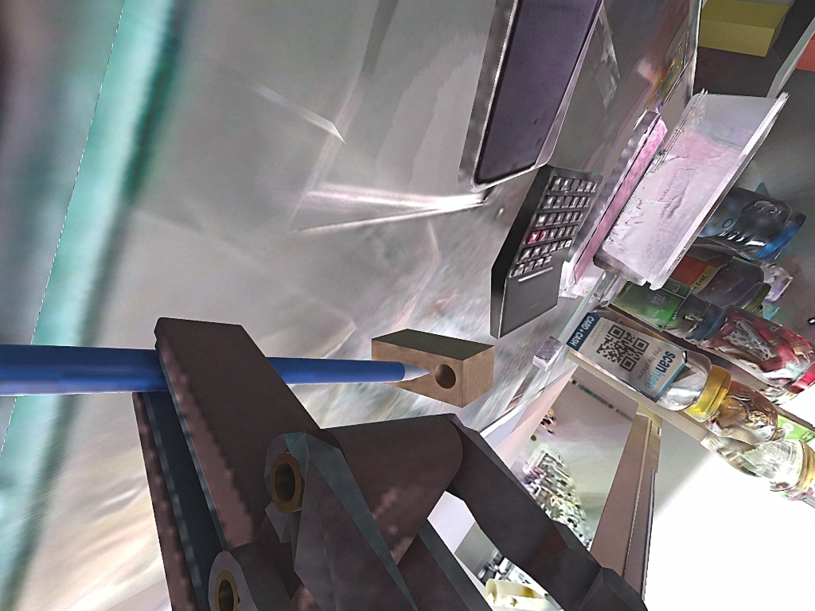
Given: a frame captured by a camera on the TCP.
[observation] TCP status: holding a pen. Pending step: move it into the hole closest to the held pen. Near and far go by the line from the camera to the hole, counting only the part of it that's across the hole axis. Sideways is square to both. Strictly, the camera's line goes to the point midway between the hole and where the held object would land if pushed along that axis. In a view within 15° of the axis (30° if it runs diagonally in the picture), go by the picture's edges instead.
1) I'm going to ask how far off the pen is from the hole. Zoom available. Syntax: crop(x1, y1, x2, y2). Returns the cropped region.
crop(360, 300, 500, 440)
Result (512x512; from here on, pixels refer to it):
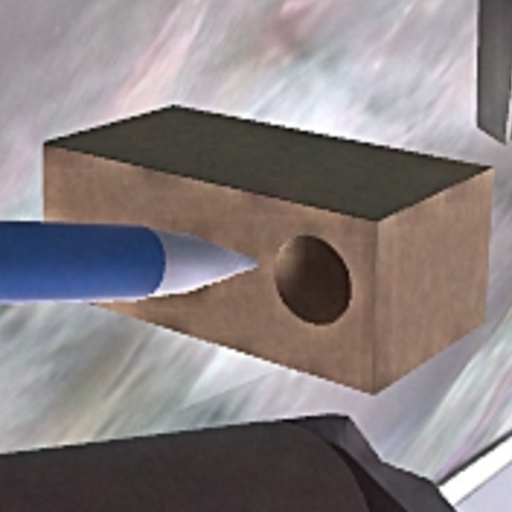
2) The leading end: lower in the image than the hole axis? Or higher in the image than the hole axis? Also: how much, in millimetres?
5.1 mm higher
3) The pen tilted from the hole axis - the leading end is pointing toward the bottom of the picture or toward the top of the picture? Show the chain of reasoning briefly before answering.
Leading end at (255, 262)
30 mm back along its center line: (88, 262)
If it were straight, that would be at (96, 335)
The difference has a component of 69.6 px toward the top of the picture
At about 9.32 px/mm, that's 69.6 / 9.32 = 7.5 mm
Its rear end leans asin(7.5 / 30) = 14° that way, so its leading end points toward the bottom of the picture
So: Down
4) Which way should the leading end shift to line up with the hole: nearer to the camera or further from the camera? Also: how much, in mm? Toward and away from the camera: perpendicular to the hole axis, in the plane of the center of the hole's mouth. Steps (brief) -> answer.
Leading end at (255, 262), hole at (311, 280)
Gap along the axis ≈ 20.6 mm
Pushed straight in, it lands at (343, 223)
Its miss has a component of 53.1 px nearer to the camera
Scale that way ≈ 5.83 px/mm
Offset = 53.1 / 5.83 = 9.1 mm
So: 9.1 mm further
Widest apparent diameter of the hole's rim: 94 px
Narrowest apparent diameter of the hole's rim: 72 px
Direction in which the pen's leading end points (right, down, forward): [0.65, 0.13, 0.75]
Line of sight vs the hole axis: 38 degrees
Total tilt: 15 degrees
